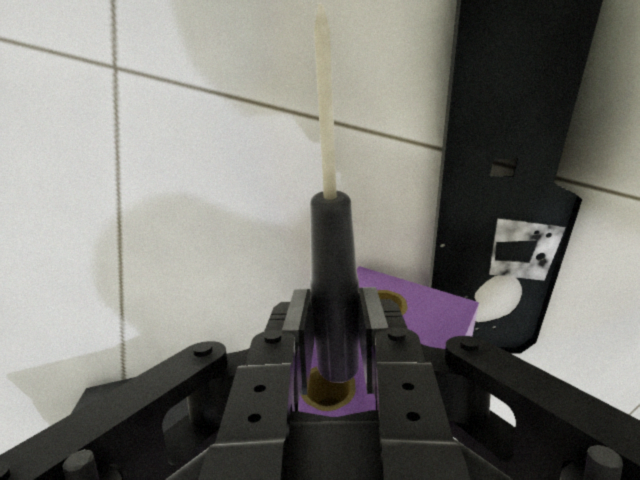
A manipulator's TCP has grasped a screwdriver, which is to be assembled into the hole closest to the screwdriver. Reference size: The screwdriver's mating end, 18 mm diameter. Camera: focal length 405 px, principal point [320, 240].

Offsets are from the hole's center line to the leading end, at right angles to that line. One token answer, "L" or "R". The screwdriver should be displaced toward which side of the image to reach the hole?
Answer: L
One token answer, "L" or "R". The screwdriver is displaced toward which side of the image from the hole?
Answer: R
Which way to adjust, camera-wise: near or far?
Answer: Far.
